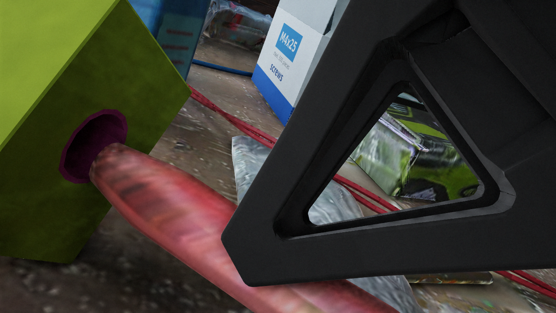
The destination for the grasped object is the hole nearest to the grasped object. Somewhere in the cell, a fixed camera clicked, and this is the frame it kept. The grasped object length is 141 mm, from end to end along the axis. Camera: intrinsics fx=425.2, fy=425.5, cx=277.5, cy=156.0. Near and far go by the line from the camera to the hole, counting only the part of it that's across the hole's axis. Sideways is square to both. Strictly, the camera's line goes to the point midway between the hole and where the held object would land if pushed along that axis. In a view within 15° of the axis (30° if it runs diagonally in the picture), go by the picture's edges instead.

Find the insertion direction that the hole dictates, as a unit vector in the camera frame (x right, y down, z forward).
[-0.84, -0.47, 0.27]
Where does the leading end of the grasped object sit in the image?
[106, 162]
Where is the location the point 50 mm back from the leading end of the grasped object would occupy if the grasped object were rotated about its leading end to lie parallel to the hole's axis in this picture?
[244, 251]
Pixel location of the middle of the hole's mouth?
[95, 147]
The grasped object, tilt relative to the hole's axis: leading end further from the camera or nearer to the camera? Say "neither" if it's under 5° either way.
neither
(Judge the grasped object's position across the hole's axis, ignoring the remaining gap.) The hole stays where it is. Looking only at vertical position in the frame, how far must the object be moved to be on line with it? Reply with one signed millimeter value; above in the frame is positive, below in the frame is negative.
+2.1 mm
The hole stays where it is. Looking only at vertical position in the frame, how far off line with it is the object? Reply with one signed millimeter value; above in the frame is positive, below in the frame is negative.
-2.1 mm
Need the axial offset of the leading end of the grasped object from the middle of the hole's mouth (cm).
0.53 cm
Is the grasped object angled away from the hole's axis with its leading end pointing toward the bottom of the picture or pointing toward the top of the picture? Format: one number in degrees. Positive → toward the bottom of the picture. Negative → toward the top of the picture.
-1.3
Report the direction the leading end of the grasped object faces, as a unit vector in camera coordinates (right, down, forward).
[-0.83, -0.49, 0.26]
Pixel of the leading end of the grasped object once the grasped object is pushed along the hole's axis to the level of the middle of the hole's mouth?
[93, 154]
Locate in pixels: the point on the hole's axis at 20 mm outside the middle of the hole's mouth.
[146, 179]
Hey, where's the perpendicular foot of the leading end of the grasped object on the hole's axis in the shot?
[108, 155]
